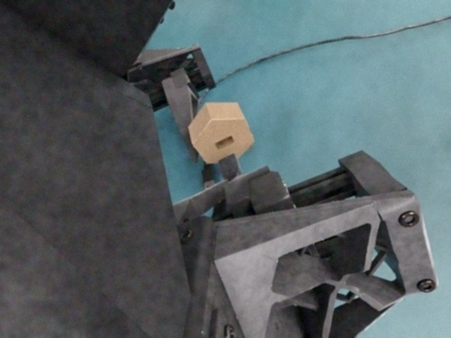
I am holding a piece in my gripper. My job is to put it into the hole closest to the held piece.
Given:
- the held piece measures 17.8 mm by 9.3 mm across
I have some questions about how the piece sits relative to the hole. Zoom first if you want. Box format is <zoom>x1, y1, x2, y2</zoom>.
<zoom>170, 110, 270, 210</zoom>
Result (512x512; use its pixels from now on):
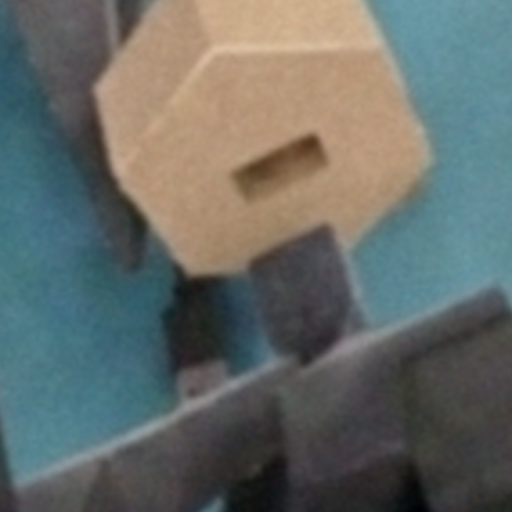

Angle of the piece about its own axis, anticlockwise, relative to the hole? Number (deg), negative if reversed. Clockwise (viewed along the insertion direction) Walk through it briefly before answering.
Across its leading end, its midline runs from (253,276) to (339,236)
Matched to the hole, that would run from (252,276) to (339,236)
So it's rolled about 0°
=> 0

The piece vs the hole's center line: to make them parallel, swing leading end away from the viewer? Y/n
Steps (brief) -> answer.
If it were straight, the piece would be seen about 47° from end-on
It's seen about 38° from end-on
Its back end leans 47 - 38 = 9° toward the viewer, so its leading end points away from the viewer
=> No

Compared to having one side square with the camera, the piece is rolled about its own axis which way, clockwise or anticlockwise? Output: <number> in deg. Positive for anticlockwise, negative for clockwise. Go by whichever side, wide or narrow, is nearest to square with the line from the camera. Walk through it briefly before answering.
Across its leading end, its midline runs from (253,276) to (339,236)
Square to the camera, that would run from (250,270) to (341,242)
So it's rolled about 10° anticlockwise
=> 10

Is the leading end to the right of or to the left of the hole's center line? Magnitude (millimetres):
Left, 2.9 mm

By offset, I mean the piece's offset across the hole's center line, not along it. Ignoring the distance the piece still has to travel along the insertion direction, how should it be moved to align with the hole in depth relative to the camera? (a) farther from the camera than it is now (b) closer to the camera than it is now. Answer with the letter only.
b

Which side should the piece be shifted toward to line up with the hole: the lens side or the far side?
the lens side

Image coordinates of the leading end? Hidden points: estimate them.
(295,256)

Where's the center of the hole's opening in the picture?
(280,169)

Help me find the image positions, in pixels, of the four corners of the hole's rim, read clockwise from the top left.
(226,172), (315,130), (333,165), (247,206)

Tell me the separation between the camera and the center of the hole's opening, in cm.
23.0 cm

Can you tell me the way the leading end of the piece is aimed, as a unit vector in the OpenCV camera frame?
[-0.18, -0.62, 0.76]

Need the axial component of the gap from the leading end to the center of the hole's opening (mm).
21.5 mm

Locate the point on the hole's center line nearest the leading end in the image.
(308,245)

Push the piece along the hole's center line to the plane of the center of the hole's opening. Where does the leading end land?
(268,179)

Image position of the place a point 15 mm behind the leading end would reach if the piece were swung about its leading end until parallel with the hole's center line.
(316,316)
